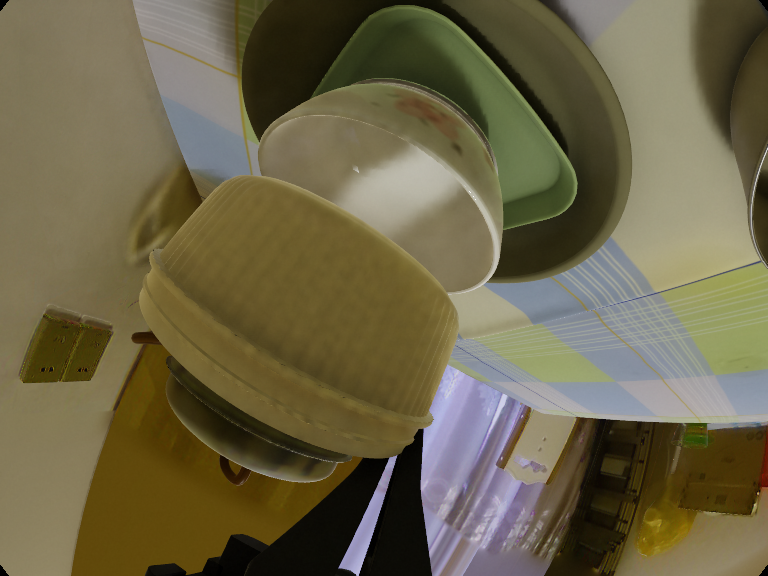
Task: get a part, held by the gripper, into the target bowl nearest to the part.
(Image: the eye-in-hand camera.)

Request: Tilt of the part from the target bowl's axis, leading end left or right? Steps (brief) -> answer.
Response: Leading end at [345, 249]
50 mm back along its center line: [278, 359]
If it were straight, that would be at [281, 364]
The difference has a component of 4.8 px left
At about 2.7 px/mm, that's 4.8 / 2.7 = 1.8 mm
Its rear end leans asin(1.8 / 50) = 2° that way, so its leading end points right
Answer: right
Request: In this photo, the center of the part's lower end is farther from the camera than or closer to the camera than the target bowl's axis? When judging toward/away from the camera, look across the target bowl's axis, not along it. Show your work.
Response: Leading end at [345, 249], target bowl at [367, 220]
Gap along the axis ≈ 23.6 mm
Pushed straight in, it lands at [372, 204]
Its miss has a component of 16.7 px closer to the camera
Scale that way ≈ 1.12 px/mm
Offset = 16.7 / 1.12 = 14.9 mm
Answer: closer
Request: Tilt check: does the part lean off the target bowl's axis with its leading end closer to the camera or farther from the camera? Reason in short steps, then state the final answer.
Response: If it were straight, the part would be seen about 68° from end-on
It's seen about 79° from end-on
Its rear end leans 79 - 68 = 11° farther from the camera, so its leading end points closer to the camera
Answer: closer
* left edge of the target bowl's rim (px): [260, 161]
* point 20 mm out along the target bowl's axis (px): [346, 255]
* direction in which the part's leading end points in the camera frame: [0.50, -0.85, 0.15]
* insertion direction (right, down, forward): [0.43, -0.84, 0.33]
